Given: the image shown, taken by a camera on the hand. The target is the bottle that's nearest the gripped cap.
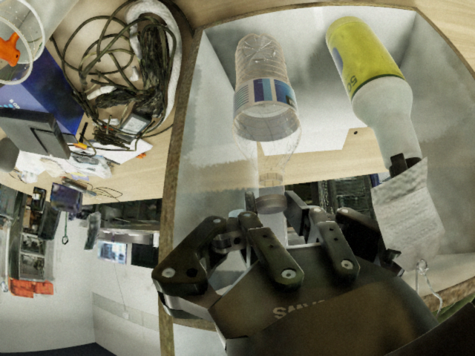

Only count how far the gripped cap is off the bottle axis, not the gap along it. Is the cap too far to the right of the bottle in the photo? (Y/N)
N
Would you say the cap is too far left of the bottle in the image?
Yes
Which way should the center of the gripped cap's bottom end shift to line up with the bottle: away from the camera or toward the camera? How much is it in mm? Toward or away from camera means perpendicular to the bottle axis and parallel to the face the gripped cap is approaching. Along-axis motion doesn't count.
Unclear from this view: probably between 4.0 mm away and 16.0 mm away. A closer look or another angle would help.
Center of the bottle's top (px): (270, 183)
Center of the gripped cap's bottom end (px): (269, 199)
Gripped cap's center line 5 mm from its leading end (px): (270, 205)
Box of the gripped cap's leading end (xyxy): [253, 194, 286, 204]
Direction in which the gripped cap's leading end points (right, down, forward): [-0.07, -0.92, 0.40]
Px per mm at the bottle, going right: 1.2
